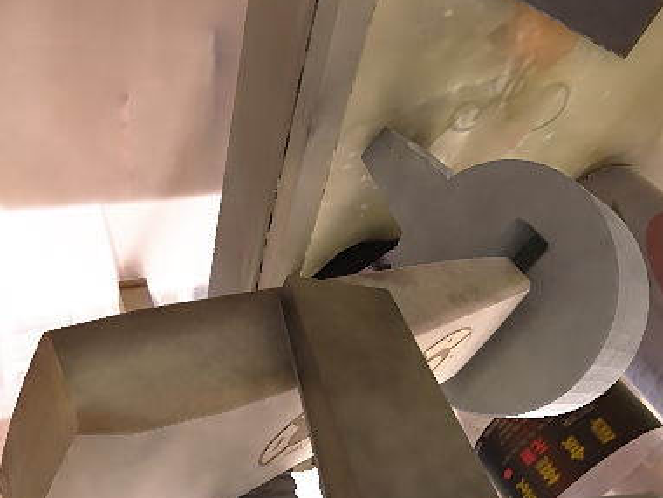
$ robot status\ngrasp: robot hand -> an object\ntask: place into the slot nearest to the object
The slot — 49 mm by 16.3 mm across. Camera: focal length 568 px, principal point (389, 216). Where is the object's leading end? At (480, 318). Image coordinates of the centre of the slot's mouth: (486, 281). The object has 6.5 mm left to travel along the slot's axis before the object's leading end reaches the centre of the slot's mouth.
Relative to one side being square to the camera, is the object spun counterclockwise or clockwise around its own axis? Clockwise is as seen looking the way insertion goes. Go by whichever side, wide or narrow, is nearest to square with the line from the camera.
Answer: counterclockwise
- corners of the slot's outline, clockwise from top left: (520, 214), (551, 245), (453, 346), (429, 312)
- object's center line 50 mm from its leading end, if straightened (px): (383, 297)
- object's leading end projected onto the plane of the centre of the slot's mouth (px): (490, 320)

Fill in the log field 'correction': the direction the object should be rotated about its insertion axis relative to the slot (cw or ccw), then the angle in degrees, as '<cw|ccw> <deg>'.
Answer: ccw 1.7

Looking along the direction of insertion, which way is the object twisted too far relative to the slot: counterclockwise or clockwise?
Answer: clockwise

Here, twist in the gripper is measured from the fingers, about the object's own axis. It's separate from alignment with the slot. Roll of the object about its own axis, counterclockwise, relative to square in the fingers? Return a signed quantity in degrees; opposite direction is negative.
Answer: -1.9
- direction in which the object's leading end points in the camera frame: [0.66, -0.05, 0.75]

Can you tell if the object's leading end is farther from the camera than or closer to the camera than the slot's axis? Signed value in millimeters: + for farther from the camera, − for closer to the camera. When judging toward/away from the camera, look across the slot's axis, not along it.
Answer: -5.0

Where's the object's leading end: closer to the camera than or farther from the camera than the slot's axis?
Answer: closer
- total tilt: 17.2°
